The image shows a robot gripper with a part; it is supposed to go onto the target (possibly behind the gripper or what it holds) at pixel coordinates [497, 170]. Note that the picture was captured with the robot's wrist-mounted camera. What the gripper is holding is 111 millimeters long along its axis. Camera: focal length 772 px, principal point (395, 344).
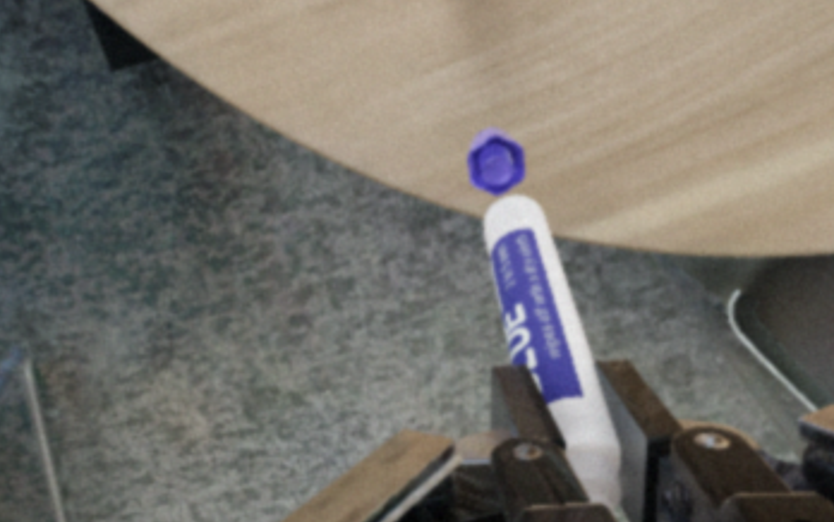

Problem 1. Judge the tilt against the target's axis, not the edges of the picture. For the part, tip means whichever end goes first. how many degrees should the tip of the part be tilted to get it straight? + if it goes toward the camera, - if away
-14°
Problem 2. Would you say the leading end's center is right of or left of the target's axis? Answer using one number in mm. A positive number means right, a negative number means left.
0.5
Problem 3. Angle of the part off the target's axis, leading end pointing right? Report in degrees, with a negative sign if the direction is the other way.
0
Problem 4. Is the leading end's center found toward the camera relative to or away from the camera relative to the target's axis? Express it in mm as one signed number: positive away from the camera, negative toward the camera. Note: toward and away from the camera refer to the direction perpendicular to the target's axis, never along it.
6.0
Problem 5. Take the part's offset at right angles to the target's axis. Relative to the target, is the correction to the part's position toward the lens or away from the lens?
Toward the lens
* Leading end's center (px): (513, 221)
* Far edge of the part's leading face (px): (519, 245)
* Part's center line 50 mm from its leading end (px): (544, 334)
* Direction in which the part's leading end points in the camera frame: [-0.03, -0.65, 0.76]
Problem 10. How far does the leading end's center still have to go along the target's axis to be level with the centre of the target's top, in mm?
Can't tell exactly from this far: roughly 20 to 46 mm. A closer look would settle it.
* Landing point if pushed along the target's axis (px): (504, 187)
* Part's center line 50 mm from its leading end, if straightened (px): (532, 292)
